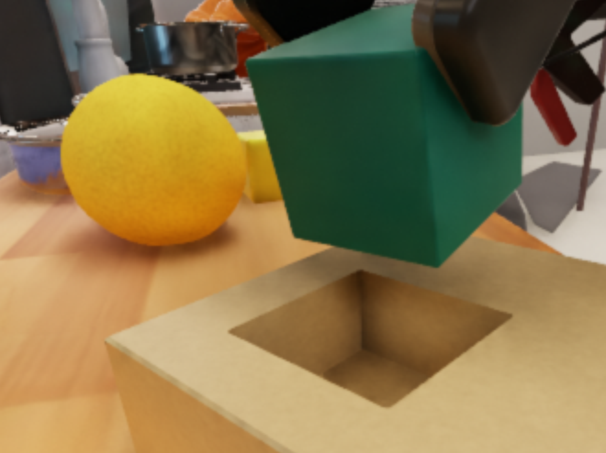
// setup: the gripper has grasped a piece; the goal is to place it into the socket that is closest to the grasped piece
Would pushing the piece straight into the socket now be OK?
Not yet. Swing the piece's rear end 8° right and 10° away from the camera, pivoting on its lower end. Roll it 4° clockwise, as seen from its rear end. Move the piece 5.9 mm left and 19.4 mm toward the camera. Then guide it straight in.
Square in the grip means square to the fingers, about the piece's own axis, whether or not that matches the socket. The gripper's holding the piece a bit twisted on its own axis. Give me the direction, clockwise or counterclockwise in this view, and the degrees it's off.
Counterclockwise, 5°
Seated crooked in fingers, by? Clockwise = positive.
-5°
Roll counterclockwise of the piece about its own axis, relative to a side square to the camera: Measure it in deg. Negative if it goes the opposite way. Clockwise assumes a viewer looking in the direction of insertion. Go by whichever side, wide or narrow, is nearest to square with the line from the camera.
-36
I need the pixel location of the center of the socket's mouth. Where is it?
[370, 323]
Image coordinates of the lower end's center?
[407, 211]
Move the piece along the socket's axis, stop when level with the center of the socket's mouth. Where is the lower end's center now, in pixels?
[406, 274]
